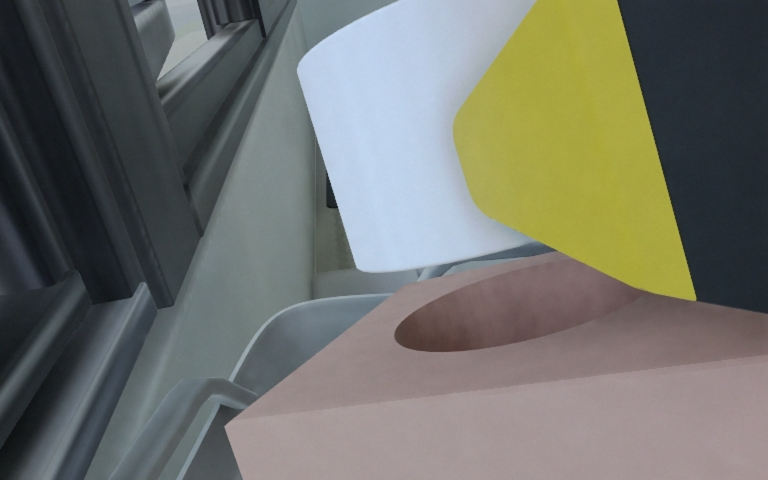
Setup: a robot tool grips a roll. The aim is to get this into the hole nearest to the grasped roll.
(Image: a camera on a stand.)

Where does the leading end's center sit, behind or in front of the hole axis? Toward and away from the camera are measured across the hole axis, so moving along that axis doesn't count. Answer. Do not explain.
in front
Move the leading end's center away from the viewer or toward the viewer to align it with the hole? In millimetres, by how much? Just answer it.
away, 17.9 mm
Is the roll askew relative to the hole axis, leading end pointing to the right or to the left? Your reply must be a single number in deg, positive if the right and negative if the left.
-1
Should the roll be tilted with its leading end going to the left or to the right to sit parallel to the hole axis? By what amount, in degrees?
right, 1°
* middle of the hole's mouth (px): [520, 297]
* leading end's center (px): [502, 224]
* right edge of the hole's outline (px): [657, 261]
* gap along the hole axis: 20.8 mm
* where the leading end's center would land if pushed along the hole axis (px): [529, 317]
